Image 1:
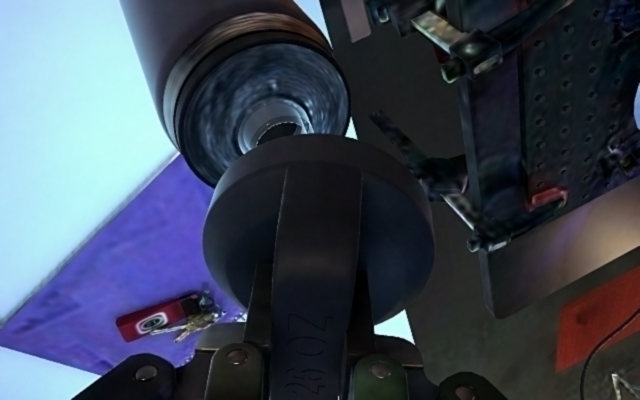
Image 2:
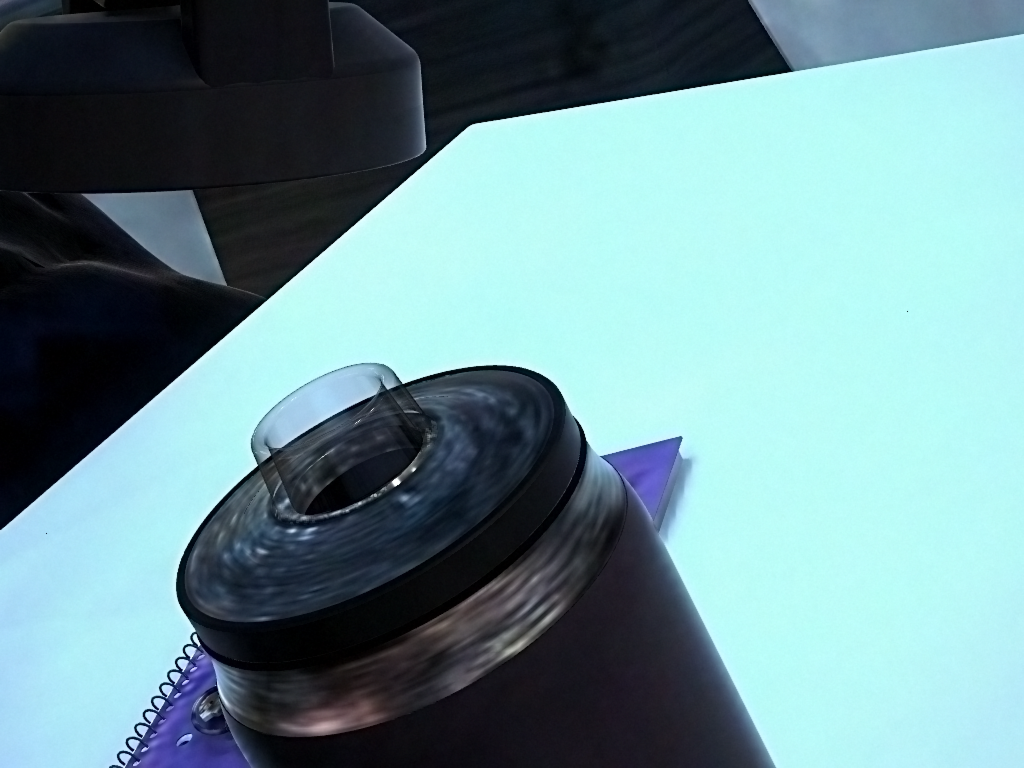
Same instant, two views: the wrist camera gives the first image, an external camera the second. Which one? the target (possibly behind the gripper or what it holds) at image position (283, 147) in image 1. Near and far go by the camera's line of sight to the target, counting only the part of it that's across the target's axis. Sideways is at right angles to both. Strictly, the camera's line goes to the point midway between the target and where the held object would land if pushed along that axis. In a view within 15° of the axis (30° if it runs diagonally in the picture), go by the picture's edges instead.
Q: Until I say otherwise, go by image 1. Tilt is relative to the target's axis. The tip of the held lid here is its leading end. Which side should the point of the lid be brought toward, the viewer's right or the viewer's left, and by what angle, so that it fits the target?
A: The viewer's left, 23°
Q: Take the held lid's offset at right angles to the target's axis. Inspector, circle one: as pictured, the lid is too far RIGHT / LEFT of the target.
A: Left
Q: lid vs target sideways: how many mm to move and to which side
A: 3 mm, right
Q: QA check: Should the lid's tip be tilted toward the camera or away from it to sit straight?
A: The tip should be tilted 12° toward the camera.
